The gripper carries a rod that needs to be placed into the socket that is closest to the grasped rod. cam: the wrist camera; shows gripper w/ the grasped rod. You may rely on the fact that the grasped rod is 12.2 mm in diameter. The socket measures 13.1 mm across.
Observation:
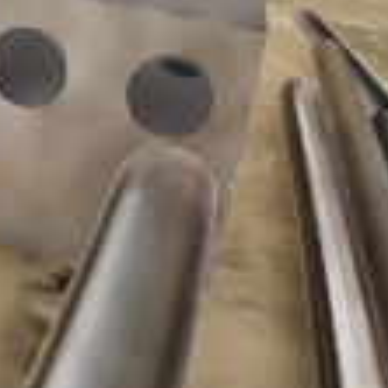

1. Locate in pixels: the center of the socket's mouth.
[169, 97]
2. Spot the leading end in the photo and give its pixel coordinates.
[166, 186]
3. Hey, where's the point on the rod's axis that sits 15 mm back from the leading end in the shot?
[146, 256]
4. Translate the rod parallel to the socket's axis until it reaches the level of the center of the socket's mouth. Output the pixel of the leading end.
[185, 116]
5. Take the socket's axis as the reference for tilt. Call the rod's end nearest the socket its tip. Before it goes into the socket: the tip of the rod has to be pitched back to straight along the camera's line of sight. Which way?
Away from the lens
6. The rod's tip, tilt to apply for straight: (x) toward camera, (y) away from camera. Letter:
y
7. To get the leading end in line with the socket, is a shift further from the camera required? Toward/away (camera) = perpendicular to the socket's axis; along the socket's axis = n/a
No
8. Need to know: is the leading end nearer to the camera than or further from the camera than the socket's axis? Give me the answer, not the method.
Further
